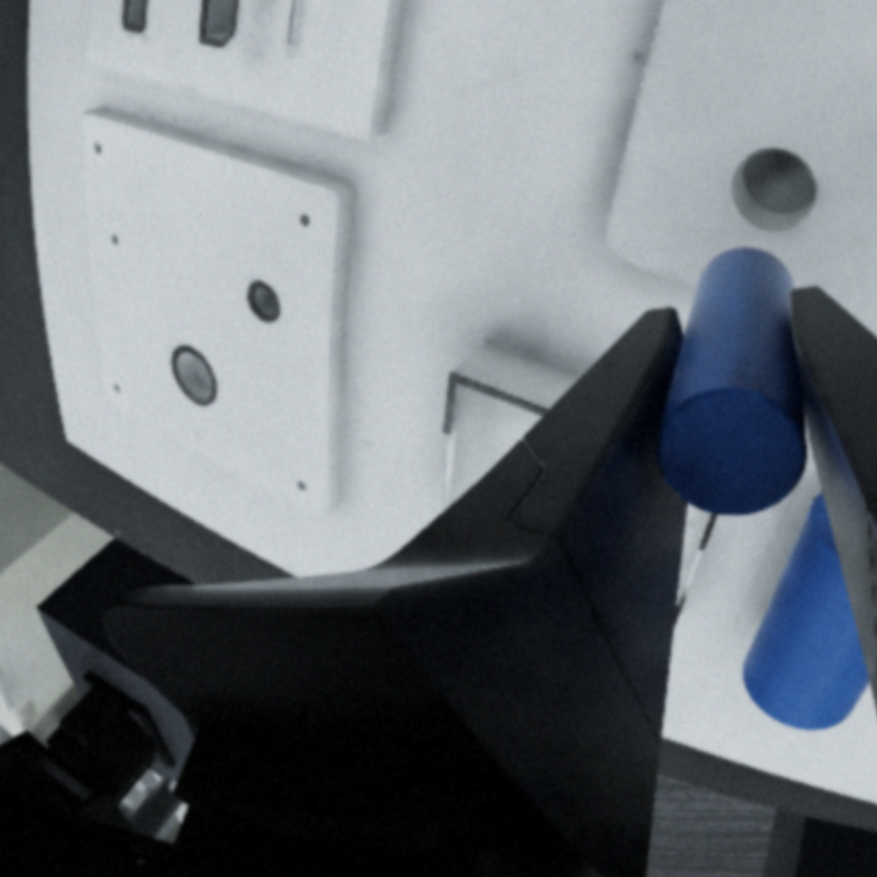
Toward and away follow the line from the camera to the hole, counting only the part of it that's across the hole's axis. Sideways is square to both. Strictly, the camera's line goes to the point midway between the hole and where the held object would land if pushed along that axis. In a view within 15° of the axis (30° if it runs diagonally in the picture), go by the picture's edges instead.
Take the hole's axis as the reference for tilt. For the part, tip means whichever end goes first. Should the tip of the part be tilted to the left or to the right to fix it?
The tip should be tilted to the right.
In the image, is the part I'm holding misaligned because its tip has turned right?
No
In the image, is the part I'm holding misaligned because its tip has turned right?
No
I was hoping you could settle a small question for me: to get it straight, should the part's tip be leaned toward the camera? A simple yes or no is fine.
Yes
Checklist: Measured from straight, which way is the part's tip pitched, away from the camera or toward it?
The tip is pitched 4° away from the camera.
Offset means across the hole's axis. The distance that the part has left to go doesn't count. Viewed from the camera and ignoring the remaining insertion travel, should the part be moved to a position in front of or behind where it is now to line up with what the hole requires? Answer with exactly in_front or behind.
in_front
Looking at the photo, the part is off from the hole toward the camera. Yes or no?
No
